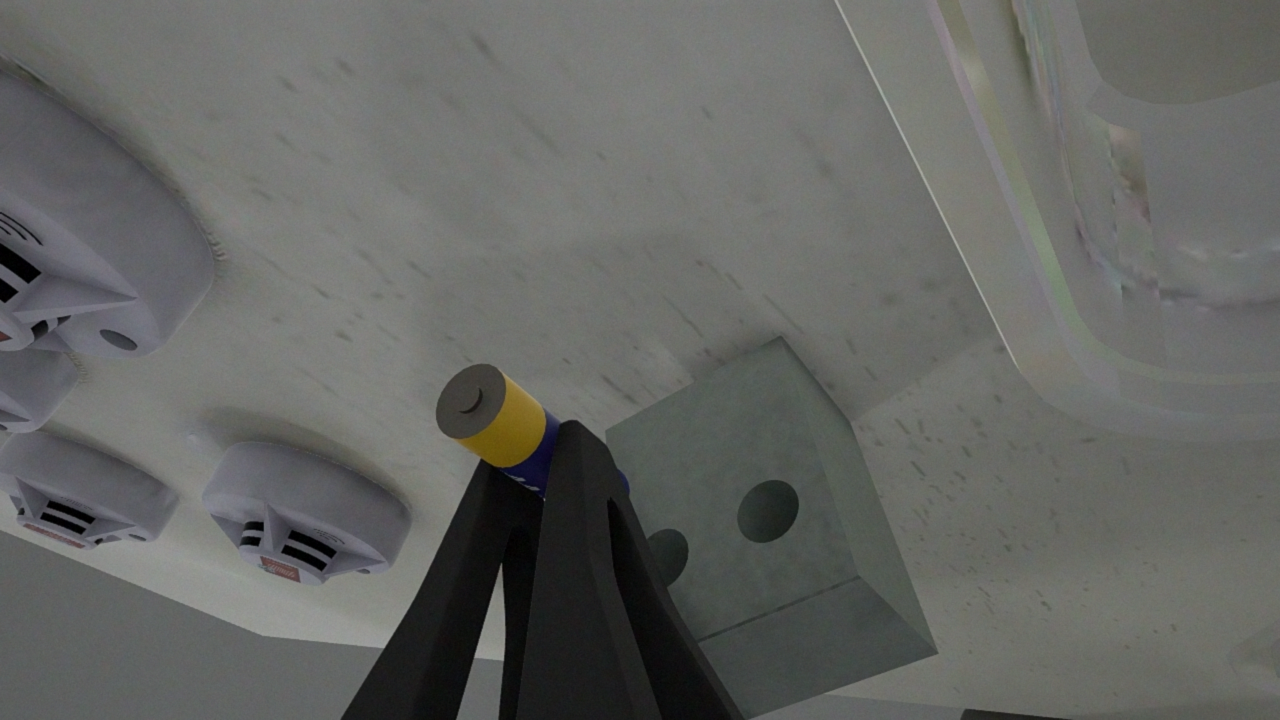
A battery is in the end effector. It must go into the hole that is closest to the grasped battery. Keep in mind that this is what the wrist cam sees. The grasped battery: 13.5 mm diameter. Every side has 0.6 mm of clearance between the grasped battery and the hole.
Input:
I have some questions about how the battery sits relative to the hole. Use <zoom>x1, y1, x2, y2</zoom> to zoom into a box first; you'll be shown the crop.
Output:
<zoom>330, 320, 710, 700</zoom>
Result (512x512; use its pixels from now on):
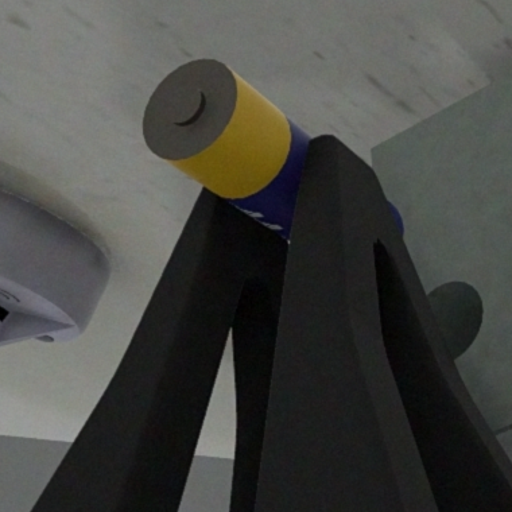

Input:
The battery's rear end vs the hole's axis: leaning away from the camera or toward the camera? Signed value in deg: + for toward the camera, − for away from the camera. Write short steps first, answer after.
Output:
If it were straight, the battery would be seen about 49° from end-on
It's seen about 33° from end-on
Its rear end leans 49 - 33 = 16° toward the camera, so its leading end points away from the camera
Answer: 16

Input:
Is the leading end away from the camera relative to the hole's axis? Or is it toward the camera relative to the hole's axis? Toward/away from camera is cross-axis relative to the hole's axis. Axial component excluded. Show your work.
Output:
Leading end at (365, 237), hole at (445, 322)
Gap along the axis ≈ 21.4 mm
Pushed straight in, it lands at (441, 295)
Its miss has a component of 19.2 px away from the camera
Scale that way ≈ 4.35 px/mm
Offset = 19.2 / 4.35 = 4.4 mm
Answer: Away

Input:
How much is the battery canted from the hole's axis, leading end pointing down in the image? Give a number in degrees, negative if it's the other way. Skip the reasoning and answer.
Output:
-1

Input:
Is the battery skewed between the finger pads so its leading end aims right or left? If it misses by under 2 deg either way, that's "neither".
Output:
neither

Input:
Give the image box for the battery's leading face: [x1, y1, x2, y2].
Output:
[327, 197, 404, 280]

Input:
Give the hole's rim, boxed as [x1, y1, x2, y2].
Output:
[409, 280, 483, 365]

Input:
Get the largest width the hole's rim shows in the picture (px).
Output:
90 px

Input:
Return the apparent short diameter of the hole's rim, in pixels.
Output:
65 px

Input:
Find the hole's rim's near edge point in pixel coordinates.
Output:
(473, 342)

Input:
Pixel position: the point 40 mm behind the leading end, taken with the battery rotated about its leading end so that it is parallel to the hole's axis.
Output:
(186, 102)
